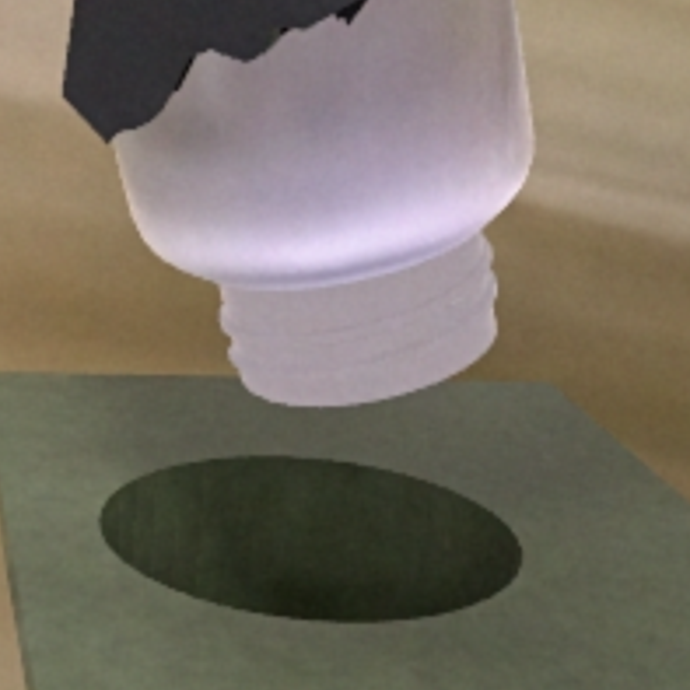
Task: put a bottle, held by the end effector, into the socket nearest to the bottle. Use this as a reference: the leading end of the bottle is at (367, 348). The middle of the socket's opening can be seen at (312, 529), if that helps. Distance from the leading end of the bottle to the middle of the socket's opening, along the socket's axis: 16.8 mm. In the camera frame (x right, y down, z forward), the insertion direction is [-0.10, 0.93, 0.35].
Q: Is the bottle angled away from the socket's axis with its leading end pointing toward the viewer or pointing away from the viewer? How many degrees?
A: 7 degrees away
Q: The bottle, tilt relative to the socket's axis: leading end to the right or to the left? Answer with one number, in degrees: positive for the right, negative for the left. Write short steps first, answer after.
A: Leading end at (367, 348)
20 mm back along its center line: (321, 117)
If it were straight, that would be at (393, 108)
The difference has a component of 71.1 px to the left
At about 12.58 px/mm, that's 71.1 / 12.58 = 5.7 mm
Its rear end leans asin(5.7 / 20) = 17° that way, so its leading end points to the right
So: 17
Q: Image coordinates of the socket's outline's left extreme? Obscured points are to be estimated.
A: (101, 508)
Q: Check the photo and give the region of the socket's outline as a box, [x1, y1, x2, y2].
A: [100, 456, 520, 622]
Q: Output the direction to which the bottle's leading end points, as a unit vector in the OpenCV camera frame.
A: [0.19, 0.88, 0.45]
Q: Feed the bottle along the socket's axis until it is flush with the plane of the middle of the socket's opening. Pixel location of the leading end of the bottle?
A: (348, 532)
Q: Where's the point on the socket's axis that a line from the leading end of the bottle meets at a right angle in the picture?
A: (330, 345)
